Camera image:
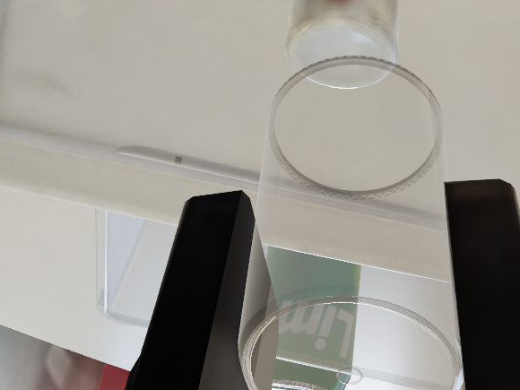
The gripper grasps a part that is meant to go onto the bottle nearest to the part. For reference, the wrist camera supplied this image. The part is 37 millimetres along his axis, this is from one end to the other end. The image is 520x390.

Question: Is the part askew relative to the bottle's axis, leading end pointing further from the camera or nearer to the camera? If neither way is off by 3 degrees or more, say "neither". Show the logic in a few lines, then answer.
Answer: If it were straight, the part would be seen about 56° from end-on
It's seen about 37° from end-on
Its back end leans 56 - 37 = 19° nearer to the camera, so its leading end points further from the camera
Answer: further
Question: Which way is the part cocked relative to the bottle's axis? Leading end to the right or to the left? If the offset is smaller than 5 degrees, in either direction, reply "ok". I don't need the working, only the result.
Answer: ok
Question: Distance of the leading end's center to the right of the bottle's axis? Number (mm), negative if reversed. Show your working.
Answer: Leading end at [354, 129], bottle at [340, 57]
Gap along the axis ≈ 11.9 mm
Pushed straight on, it lands at [362, 59]
Its miss has a component of 22.3 px to the right
Scale that way ≈ 7.11 px/mm
Offset = 22.3 / 7.11 = 3.1 mm
Answer: 3.1
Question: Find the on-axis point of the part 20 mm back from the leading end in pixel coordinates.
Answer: [352, 240]
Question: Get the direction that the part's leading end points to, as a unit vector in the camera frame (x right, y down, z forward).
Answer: [0.10, -0.52, 0.85]
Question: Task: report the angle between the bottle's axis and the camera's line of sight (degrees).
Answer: 51
